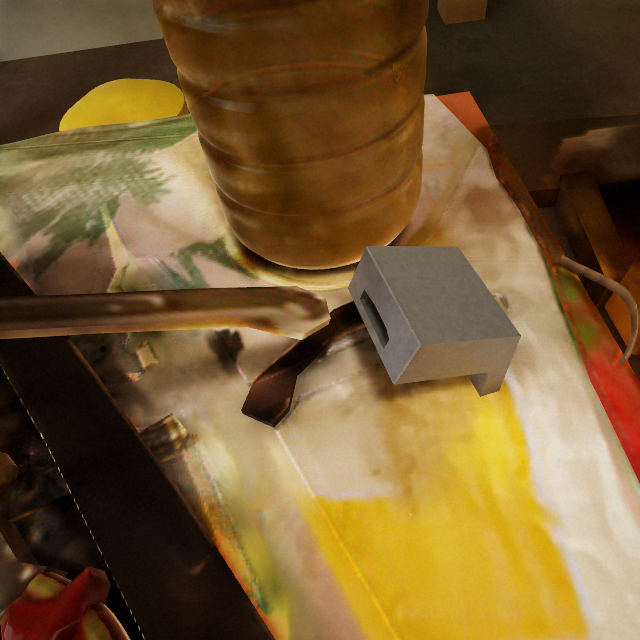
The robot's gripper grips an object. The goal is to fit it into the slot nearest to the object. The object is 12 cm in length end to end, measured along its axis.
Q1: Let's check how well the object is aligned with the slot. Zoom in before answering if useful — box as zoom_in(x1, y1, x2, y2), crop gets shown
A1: zoom_in(30, 110, 400, 480)
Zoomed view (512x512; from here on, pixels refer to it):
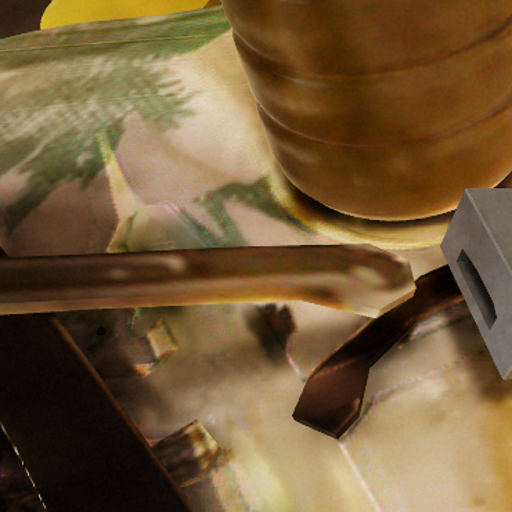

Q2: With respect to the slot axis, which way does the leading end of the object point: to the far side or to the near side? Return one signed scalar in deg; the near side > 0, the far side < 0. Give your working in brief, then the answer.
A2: If it were straight, the object would be seen about 65° from end-on
It's seen about 65° from end-on
Its rear end leans 65 - 65 = 0°
Answer: 0

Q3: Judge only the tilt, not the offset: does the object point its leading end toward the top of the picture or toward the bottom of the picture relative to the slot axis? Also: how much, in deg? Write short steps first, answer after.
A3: Leading end at (413, 276)
50 mm back along its center line: (146, 291)
If it were straight, that would be at (146, 290)
The difference has a component of 1.1 px toward the bottom of the picture
At about 5.9 px/mm, that's 1.1 / 5.9 = 0.2 mm
Its rear end leans asin(0.2 / 50) = 0° that way
Answer: 0°

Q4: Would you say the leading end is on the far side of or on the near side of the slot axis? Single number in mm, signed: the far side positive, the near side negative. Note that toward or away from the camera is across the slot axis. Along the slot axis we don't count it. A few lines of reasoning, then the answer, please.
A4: Leading end at (413, 276), slot at (476, 286)
Gap along the axis ≈ 14.2 mm
Pushed straight in, it lands at (475, 272)
Its miss has a component of 0.7 px to the far side
Scale that way ≈ 2.43 px/mm
Offset = 0.7 / 2.43 = 0.3 mm
Answer: 0.3

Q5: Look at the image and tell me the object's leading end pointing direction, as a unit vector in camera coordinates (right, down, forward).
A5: [0.91, -0.06, 0.41]

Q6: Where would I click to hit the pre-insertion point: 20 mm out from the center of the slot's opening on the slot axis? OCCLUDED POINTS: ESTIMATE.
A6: (388, 292)

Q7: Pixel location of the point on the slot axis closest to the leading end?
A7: (414, 290)
